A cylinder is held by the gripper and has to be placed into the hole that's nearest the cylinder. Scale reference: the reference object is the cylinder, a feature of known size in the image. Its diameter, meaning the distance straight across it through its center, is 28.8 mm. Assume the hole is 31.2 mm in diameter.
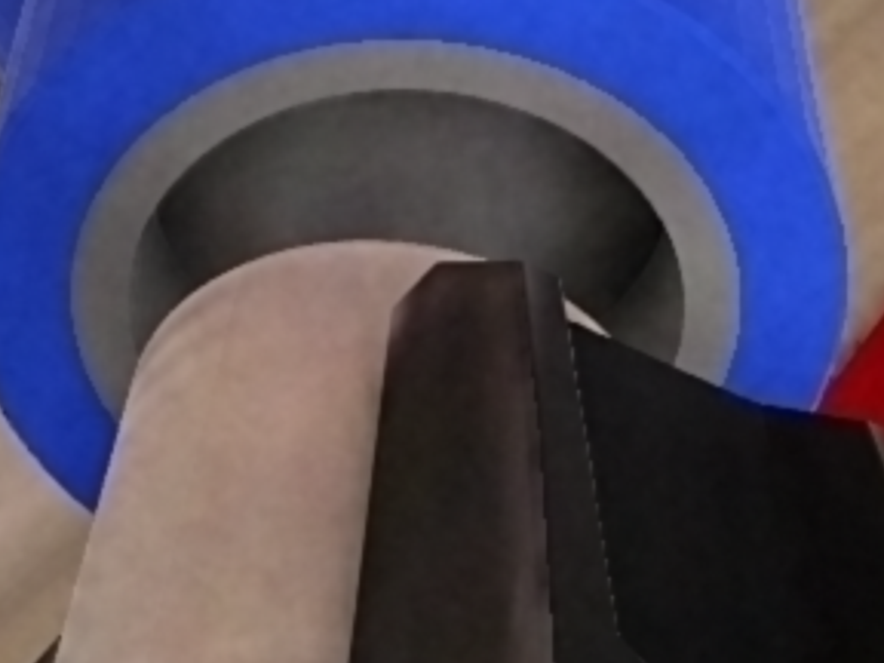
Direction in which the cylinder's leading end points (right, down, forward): [0.07, -0.63, 0.78]
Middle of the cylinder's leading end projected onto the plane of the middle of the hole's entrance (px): (399, 341)
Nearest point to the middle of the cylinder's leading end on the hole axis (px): (403, 405)
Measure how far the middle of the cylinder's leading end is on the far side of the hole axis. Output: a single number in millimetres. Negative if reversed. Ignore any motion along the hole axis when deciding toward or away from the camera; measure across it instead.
1.8
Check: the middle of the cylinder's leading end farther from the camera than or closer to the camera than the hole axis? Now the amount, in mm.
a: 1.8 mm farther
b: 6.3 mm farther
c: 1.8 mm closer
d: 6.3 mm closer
a
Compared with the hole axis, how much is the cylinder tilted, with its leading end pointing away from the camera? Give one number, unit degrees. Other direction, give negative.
-4
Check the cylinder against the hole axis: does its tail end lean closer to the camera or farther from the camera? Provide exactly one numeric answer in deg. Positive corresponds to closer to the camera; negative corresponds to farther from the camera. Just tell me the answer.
-4
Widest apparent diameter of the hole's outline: 556 px
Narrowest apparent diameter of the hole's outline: 426 px
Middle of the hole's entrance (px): (407, 316)
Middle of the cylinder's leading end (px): (395, 430)
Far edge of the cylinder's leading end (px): (390, 602)
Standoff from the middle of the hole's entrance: 7.4 mm
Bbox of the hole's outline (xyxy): [127, 89, 683, 516]
